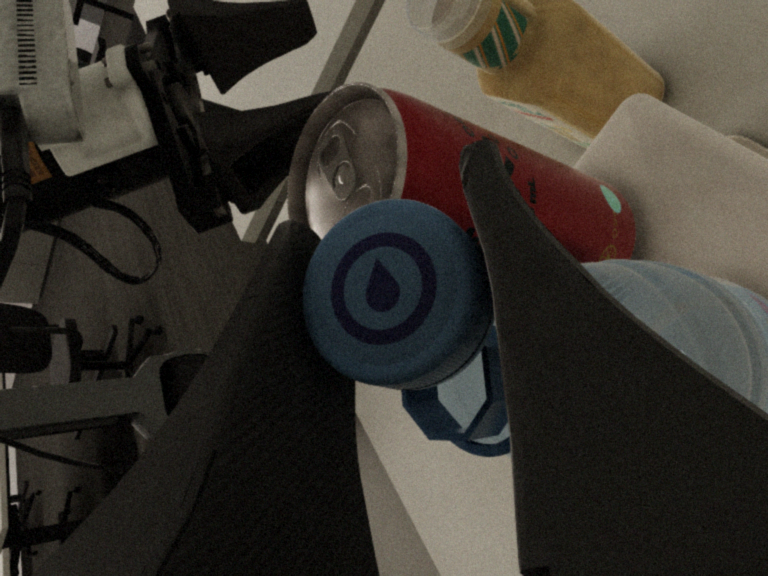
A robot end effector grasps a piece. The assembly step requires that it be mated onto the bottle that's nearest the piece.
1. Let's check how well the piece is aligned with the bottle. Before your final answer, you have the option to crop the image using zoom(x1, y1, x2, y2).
zoom(160, 30, 570, 440)
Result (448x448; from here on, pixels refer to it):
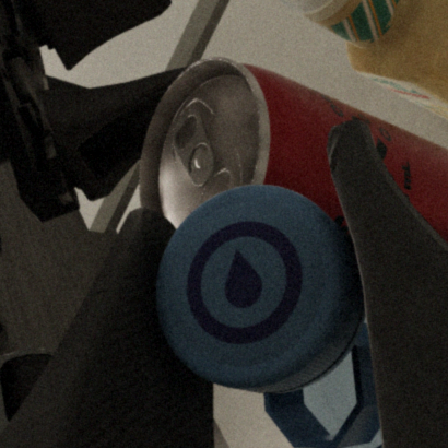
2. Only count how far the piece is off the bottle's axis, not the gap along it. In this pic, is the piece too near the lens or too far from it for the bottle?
Too near
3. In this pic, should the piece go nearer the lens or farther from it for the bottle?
Farther
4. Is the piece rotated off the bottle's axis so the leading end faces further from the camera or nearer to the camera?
further
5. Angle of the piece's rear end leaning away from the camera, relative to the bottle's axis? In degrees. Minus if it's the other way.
-25
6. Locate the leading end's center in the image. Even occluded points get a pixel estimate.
(273, 297)
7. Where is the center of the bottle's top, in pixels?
(307, 381)
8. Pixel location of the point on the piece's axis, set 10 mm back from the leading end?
(250, 285)
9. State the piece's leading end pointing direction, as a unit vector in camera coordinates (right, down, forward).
[0.39, 0.20, 0.90]
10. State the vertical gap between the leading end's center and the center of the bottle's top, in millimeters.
12 mm
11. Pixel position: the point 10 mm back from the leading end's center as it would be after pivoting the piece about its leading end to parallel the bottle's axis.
(227, 293)
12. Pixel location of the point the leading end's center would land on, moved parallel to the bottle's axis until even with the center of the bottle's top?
(321, 300)
